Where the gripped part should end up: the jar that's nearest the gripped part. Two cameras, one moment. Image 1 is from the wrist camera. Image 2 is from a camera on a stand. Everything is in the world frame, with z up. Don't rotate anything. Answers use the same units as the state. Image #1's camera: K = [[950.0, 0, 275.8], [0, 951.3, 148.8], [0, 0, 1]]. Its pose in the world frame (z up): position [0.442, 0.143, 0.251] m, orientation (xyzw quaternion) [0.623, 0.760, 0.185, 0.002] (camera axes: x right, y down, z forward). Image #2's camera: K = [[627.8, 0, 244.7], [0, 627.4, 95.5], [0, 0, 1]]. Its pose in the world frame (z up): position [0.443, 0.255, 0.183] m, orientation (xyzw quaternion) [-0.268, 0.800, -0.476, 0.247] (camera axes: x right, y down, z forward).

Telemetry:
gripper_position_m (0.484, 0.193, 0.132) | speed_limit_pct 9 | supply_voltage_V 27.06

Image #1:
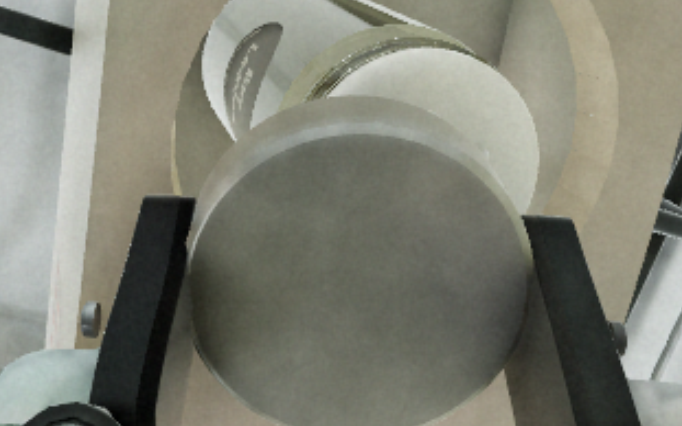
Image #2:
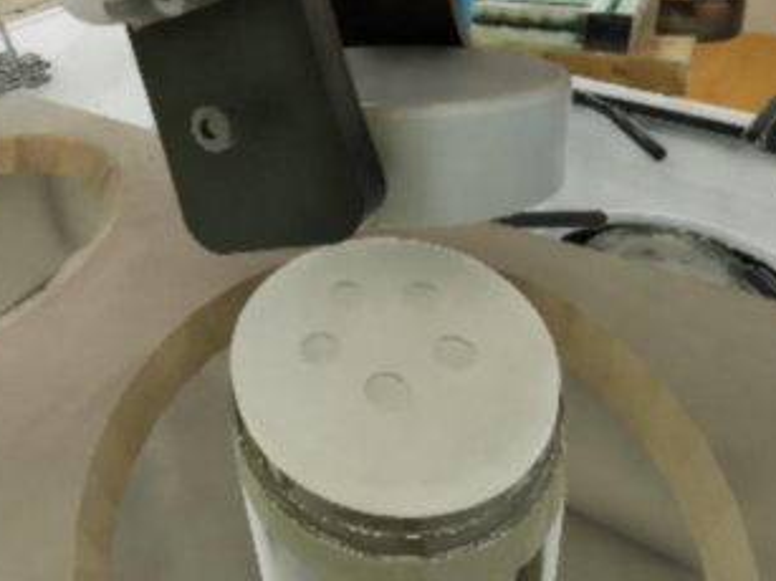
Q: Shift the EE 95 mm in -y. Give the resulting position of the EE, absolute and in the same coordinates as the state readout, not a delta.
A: (0.484, 0.098, 0.132)
